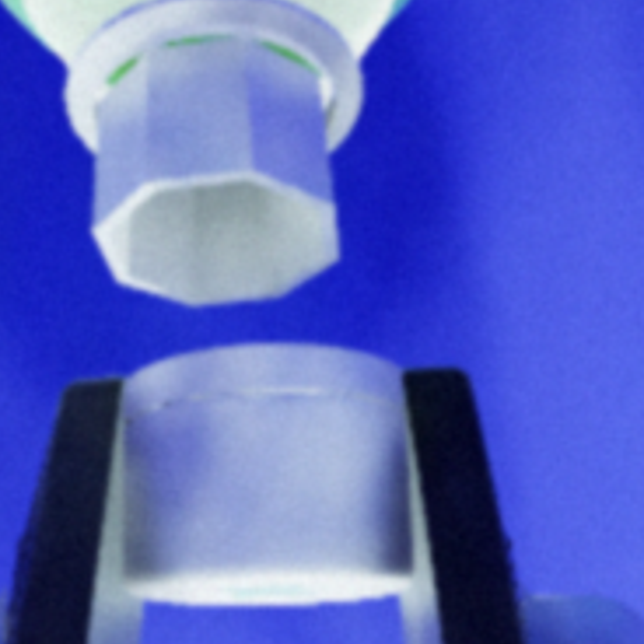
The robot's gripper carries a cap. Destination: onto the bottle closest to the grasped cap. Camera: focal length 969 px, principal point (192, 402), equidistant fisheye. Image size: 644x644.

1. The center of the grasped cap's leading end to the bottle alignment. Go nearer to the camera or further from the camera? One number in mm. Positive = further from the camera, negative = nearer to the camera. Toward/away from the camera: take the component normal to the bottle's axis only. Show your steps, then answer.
Leading end at (265, 390), bottle at (219, 245)
Gap along the axis ≈ 10.9 mm
Pushed straight on, it lands at (261, 297)
Its miss has a component of 54.1 px further from the camera
Scale that way ≈ 5.0 px/mm
Offset = 54.1 / 5.0 = 10.8 mm
Final answer: -10.8

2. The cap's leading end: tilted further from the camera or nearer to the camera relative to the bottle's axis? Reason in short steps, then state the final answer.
Leading end at (265, 390)
20 mm back along its center line: (271, 584)
If it were straight, that would be at (273, 581)
The difference has a component of 4.8 px further from the camera
At about 2.26 px/mm, that's 4.8 / 2.26 = 2.1 mm
Its tail end leans asin(2.1 / 20) = 6° that way, so its leading end points nearer to the camera
Final answer: nearer
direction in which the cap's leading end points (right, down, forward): [-0.01, -0.95, 0.30]
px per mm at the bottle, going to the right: 10.2
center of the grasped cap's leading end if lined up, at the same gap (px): (223, 344)
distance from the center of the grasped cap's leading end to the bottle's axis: 11.5 mm
